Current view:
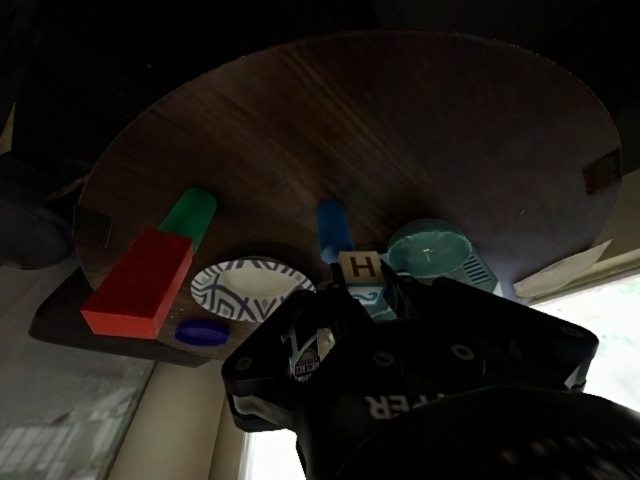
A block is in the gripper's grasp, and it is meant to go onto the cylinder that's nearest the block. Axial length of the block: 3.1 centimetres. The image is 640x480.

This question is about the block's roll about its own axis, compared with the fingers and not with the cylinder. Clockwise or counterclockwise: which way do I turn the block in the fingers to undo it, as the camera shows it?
counterclockwise
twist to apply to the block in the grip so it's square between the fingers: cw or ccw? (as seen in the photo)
ccw
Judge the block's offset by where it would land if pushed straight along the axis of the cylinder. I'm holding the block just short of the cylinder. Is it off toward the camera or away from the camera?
It's off away from the camera.
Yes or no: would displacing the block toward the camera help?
Yes
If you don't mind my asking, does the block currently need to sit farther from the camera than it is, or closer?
closer
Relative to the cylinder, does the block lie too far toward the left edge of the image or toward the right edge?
It lies too far toward the right edge.
